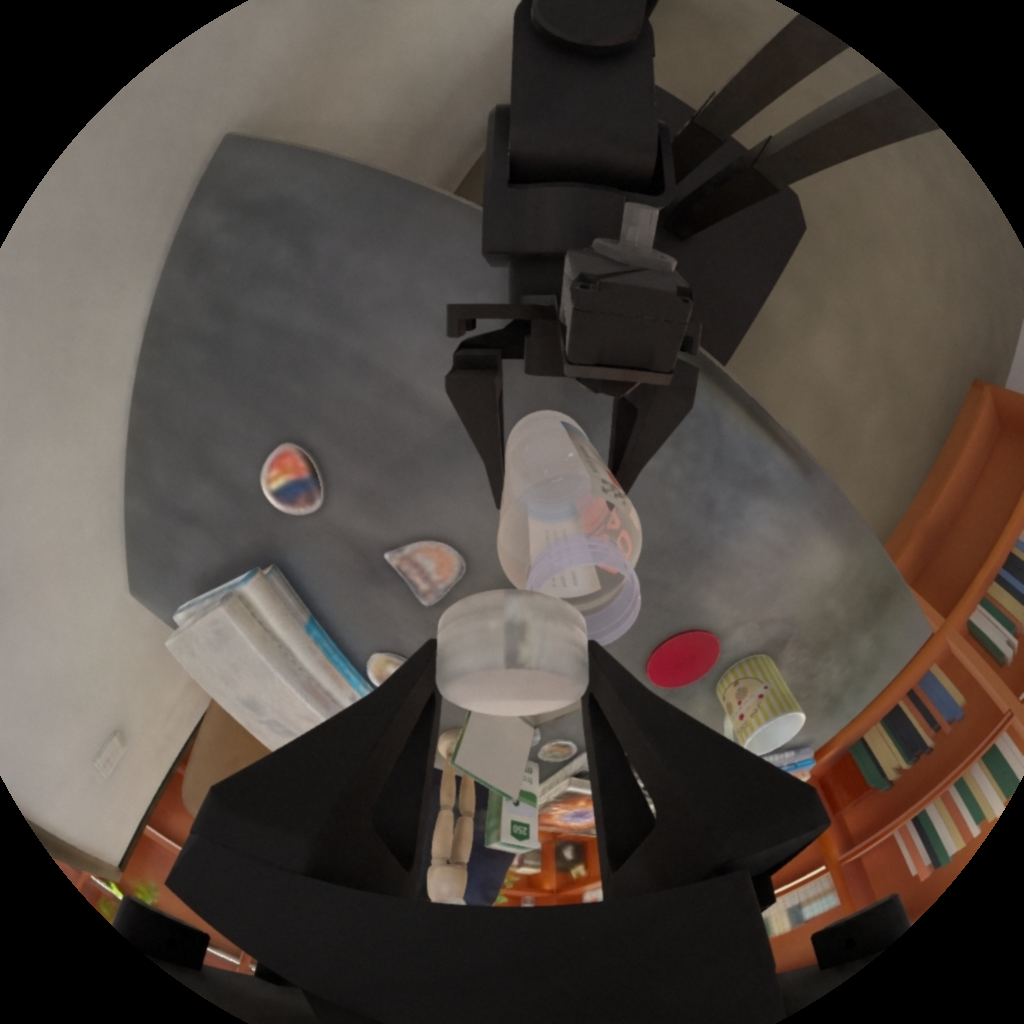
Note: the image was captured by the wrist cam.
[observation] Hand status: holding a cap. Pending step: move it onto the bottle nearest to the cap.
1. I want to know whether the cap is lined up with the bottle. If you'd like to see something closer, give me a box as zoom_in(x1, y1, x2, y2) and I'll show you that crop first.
zoom_in(320, 350, 790, 820)
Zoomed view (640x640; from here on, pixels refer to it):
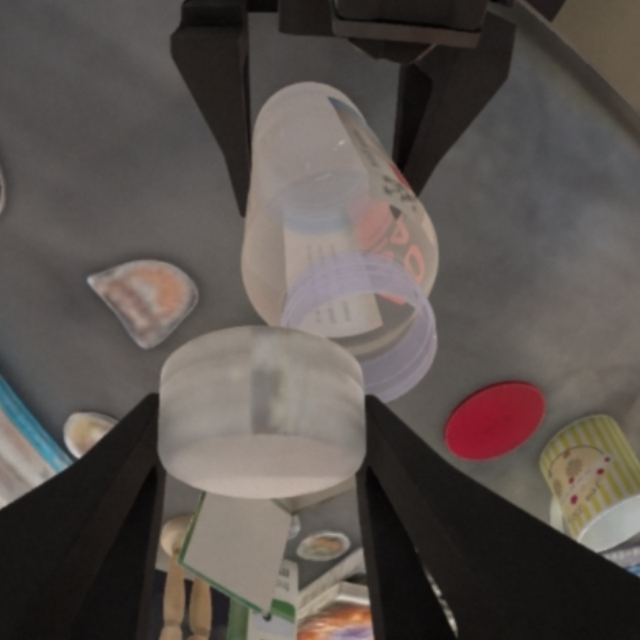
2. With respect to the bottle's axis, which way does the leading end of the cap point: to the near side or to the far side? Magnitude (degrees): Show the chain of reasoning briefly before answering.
Leading end at (261, 380)
20 mm back along its center line: (261, 468)
If it were straight, that would be at (260, 451)
The difference has a component of 21.8 px to the far side
At about 3.45 px/mm, that's 21.8 / 3.45 = 6.3 mm
Its back end leans asin(6.3 / 20) = 18° that way, so its leading end points to the near side
Answer: 18° to the near side
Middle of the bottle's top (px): (362, 354)
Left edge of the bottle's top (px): (284, 363)
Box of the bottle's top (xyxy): [284, 289, 437, 410]
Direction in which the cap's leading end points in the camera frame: [0.00, -0.68, 0.74]
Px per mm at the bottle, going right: 4.4
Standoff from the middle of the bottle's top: 8.0 mm
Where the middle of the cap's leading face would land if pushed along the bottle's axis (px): (262, 357)
